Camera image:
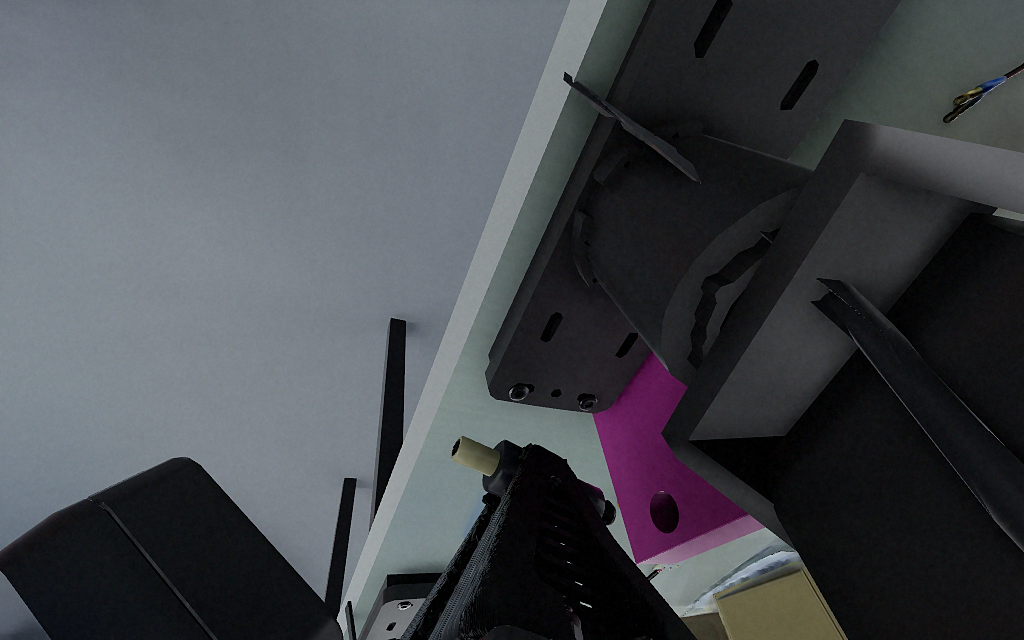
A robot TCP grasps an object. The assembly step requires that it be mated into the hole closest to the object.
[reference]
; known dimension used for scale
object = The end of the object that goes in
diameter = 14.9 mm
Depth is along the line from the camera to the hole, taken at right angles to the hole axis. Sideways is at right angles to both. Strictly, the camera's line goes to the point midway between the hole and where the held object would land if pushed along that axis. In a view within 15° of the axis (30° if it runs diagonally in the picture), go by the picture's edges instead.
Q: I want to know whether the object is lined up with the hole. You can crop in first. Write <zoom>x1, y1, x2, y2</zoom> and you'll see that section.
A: <zoom>570, 450, 710, 590</zoom>
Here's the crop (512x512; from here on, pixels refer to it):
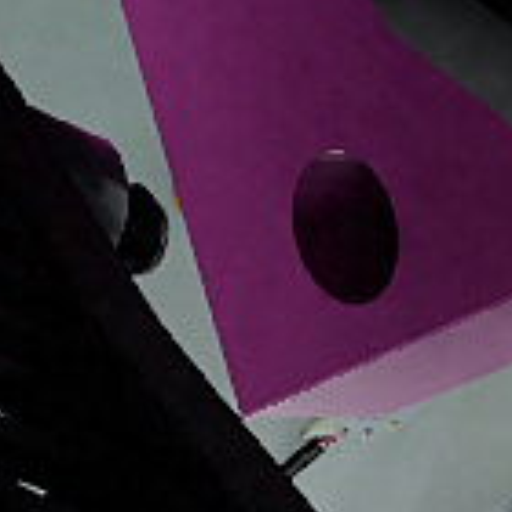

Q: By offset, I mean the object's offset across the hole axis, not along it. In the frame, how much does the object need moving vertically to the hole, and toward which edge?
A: 1.9 mm, toward the top edge

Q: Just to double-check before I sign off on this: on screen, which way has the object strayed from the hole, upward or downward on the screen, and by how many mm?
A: Downward, 1.9 mm
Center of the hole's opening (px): (342, 226)
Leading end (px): (144, 237)
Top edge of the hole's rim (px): (333, 149)
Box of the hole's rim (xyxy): [292, 150, 398, 305]
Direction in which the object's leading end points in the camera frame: [0.84, 0.47, 0.26]
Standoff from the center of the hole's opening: 28.4 mm
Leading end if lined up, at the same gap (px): (142, 218)
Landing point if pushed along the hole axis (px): (345, 244)
